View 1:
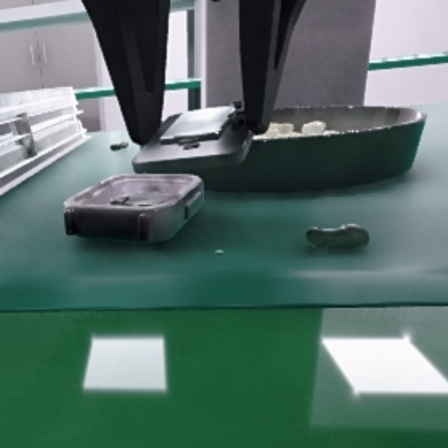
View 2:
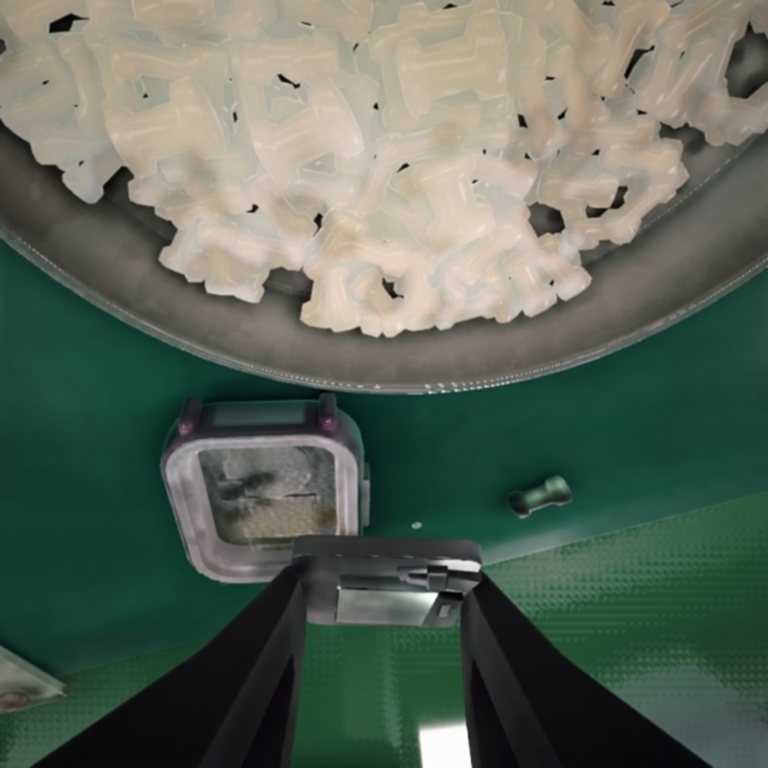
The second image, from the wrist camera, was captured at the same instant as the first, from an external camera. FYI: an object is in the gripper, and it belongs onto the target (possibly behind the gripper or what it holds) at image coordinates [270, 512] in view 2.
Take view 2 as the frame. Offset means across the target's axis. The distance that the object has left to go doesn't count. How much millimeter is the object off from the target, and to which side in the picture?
21 mm to the right
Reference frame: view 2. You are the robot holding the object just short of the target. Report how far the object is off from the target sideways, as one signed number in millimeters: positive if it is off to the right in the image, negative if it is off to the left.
+21 mm
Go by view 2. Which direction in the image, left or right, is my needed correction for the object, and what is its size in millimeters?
Left, 21 mm
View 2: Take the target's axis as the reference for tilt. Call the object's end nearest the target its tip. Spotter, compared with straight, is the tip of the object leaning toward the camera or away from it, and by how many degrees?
Toward the camera, 14°
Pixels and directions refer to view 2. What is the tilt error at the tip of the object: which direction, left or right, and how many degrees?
Right, 5°
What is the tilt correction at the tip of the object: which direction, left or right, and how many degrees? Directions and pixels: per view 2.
Left, 5°
